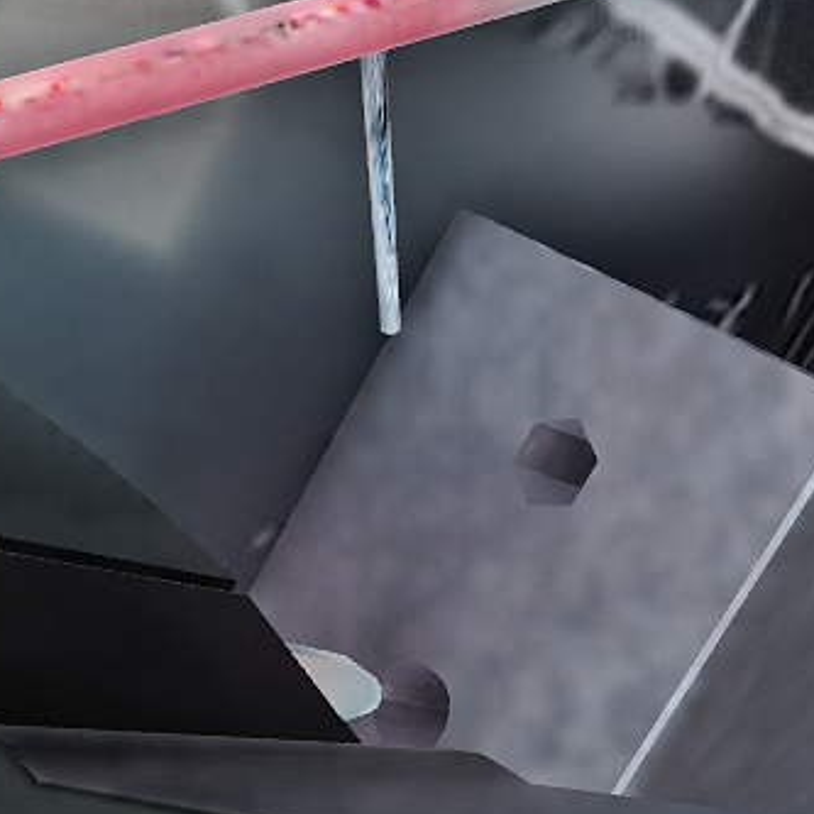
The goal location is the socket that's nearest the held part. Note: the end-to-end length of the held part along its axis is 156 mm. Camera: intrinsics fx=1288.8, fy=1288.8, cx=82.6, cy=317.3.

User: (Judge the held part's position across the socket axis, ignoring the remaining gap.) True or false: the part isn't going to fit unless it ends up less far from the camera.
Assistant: True
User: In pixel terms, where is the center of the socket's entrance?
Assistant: (410, 706)
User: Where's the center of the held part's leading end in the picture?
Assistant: (367, 693)
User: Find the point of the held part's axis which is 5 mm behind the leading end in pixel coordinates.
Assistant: (337, 687)
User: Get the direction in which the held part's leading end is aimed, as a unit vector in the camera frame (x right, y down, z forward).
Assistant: [0.78, 0.29, 0.55]
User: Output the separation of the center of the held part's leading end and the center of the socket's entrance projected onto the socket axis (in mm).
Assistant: 4 mm
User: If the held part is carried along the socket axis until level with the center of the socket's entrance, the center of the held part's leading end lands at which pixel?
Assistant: (395, 699)
